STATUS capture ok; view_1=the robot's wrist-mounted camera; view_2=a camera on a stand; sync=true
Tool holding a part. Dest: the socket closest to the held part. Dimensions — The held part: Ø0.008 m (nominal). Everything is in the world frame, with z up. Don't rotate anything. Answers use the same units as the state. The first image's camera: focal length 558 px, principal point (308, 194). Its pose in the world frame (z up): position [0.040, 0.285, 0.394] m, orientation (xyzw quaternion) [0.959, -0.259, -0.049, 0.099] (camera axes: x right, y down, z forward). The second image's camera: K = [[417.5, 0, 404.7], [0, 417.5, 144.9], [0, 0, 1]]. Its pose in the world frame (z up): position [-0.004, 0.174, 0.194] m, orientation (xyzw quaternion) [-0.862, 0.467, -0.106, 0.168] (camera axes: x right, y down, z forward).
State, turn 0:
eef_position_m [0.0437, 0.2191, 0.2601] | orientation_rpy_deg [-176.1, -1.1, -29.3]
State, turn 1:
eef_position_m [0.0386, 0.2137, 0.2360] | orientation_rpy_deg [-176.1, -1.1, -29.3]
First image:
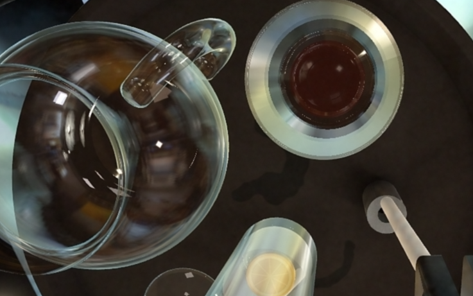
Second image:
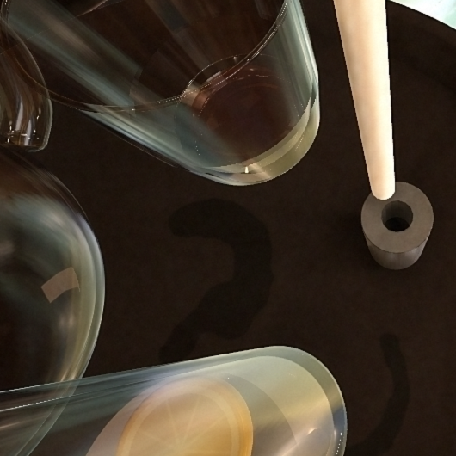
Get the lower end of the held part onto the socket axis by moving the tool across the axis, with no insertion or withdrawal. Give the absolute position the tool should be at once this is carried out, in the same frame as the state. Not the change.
[0.0347, 0.2054, 0.2360]
